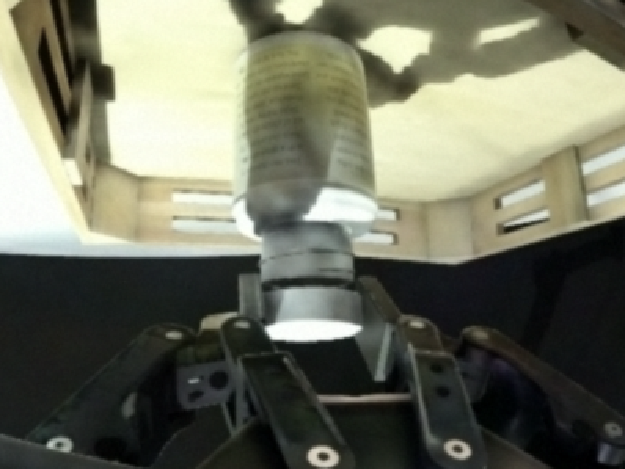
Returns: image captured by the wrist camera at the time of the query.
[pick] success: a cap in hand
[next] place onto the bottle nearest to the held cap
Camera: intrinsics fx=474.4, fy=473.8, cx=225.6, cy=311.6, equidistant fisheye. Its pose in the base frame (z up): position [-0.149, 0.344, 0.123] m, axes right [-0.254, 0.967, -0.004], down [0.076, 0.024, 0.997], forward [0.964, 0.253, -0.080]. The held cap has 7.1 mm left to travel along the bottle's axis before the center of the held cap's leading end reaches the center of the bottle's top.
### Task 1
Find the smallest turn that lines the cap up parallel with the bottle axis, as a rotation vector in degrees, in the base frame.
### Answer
[-2, 8, 0]

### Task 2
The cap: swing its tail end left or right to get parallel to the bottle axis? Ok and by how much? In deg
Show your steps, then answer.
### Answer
Leading end at [307, 301]
10 mm back along its center line: [308, 328]
If it were straight, that would be at [307, 329]
The difference has a component of 0.5 px right
At about 2.78 px/mm, that's 0.5 / 2.78 = 0.2 mm
Its tail end leans asin(0.2 / 10) = 1° that way, so its leading end points left
Answer: 1° left

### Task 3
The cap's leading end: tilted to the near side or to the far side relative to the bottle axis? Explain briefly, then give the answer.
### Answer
If it were straight, the cap would be seen about 84° from end-on
It's seen about 76° from end-on
Its tail end leans 84 - 76 = 8° to the near side, so its leading end points to the far side
Answer: Far side

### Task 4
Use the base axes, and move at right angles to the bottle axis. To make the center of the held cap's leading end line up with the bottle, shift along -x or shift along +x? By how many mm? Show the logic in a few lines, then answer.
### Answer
Move right ≈ 0.1 mm, along [-0.42, 0.91, 0.00]
Move to the far side ≈ 4.7 mm, along [0.91, 0.42, 0.00]
x: 0.1 × -0.42 + 4.7 × 0.91 = 4.2 mm
Answer: 4.2 mm +x

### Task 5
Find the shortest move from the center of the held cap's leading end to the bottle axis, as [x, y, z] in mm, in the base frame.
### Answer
[4.2, 2.0, 0.0]
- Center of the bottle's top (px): [307, 283]
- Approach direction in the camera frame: [0.00, -1.00, 0.08]
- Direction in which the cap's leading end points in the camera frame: [0.01, -0.98, 0.22]
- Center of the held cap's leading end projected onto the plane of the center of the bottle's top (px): [307, 281]
